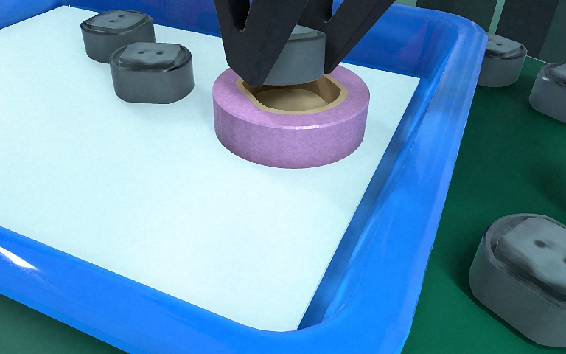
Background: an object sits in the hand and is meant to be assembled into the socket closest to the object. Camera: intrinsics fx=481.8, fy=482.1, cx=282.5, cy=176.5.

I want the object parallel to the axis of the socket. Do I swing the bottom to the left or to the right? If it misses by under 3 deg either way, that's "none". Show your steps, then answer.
Bottom at (278, 75)
10 mm back along its center line: (278, 41)
If it were straight, that would be at (278, 43)
The difference has a component of 0.8 px to the left
At about 3.38 px/mm, that's 0.8 / 3.38 = 0.2 mm
Its top leans asin(0.2 / 10) = 1° that way, so its bottom points to the right
Answer: none

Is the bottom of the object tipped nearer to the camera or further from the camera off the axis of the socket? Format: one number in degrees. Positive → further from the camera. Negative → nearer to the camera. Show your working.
Bottom at (278, 75)
10 mm back along its center line: (278, 41)
If it were straight, that would be at (278, 43)
The difference has a component of 2.5 px further from the camera
At about 1.28 px/mm, that's 2.5 / 1.28 = 2.0 mm
Its top leans asin(2.0 / 10) = 12° that way, so its bottom points nearer to the camera
Answer: -12

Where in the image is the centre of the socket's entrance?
(291, 86)

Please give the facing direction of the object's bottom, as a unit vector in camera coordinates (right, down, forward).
[-0.01, 0.90, 0.43]

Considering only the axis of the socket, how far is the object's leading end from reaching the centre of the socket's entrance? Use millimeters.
3.8 mm

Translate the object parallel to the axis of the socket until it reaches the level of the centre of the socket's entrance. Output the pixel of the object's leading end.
(277, 86)
